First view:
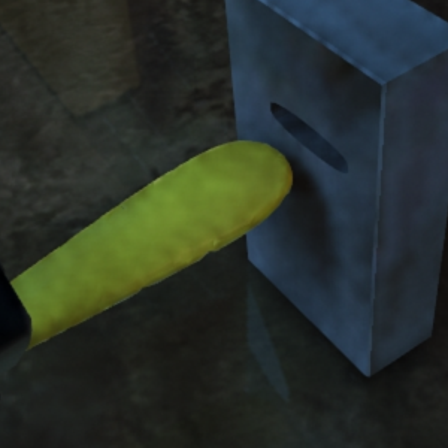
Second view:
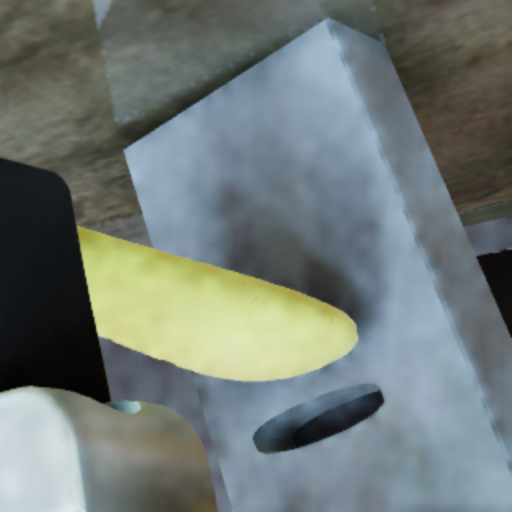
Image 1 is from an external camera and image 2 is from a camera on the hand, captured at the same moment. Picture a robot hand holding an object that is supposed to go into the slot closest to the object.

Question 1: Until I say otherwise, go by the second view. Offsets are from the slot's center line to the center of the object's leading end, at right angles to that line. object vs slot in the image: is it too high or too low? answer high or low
high

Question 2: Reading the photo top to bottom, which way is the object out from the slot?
Toward the top

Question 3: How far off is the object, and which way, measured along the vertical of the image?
8.9 mm toward the top

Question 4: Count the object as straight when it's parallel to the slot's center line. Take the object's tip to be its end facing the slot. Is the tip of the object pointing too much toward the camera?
Yes

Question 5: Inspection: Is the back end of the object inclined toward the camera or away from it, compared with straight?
The back end is inclined 2° away from the camera.

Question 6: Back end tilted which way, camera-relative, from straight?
Away from the camera.

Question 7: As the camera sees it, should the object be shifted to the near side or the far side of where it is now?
the far side

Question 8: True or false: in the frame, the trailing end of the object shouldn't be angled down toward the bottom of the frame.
False
